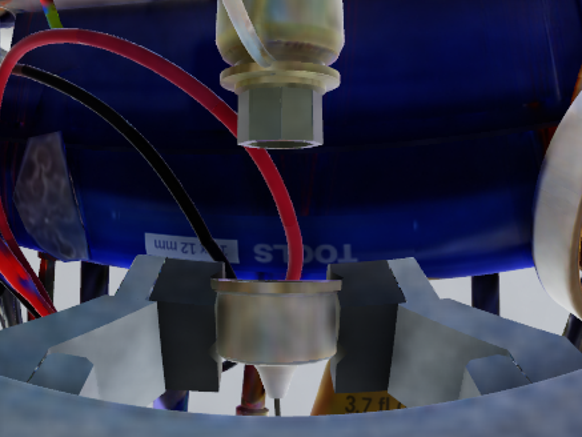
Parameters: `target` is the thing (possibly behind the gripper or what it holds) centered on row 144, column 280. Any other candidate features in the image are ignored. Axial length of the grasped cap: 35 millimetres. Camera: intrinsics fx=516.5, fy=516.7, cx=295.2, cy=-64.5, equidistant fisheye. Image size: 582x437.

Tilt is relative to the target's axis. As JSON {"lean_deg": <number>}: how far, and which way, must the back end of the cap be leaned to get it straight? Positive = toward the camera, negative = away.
{"lean_deg": -7}

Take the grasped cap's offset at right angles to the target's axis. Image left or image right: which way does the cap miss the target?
Image left

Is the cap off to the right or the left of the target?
It's off to the left.
